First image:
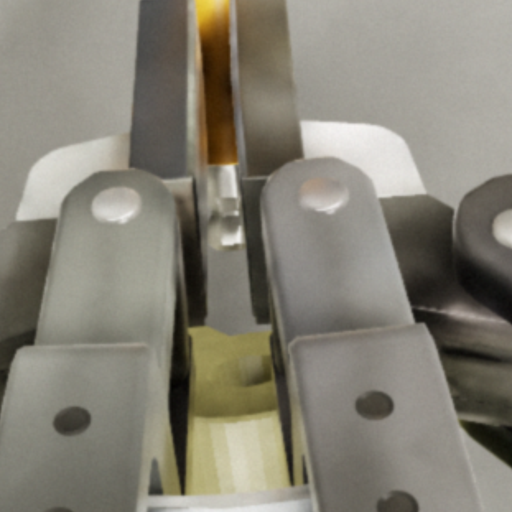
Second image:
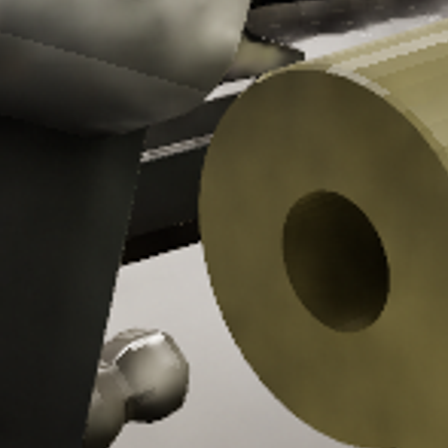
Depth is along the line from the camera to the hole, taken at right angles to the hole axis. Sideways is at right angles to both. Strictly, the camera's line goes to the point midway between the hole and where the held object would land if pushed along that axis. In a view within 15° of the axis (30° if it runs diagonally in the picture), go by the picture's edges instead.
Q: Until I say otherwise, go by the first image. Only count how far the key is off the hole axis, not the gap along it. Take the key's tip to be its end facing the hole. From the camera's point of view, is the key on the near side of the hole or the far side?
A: The far side.
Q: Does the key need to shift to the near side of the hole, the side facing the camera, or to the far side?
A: near
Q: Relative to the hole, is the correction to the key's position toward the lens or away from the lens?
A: Toward the lens
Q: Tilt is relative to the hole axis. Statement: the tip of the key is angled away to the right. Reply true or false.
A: false
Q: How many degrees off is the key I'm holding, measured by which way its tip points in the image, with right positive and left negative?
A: -5°
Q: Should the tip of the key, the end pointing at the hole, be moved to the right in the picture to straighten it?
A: Yes
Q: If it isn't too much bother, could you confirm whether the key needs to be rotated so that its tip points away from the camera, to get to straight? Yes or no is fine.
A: Yes
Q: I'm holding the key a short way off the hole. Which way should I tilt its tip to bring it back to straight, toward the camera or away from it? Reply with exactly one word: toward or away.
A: away
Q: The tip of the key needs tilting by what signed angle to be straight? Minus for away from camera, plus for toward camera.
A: -5°
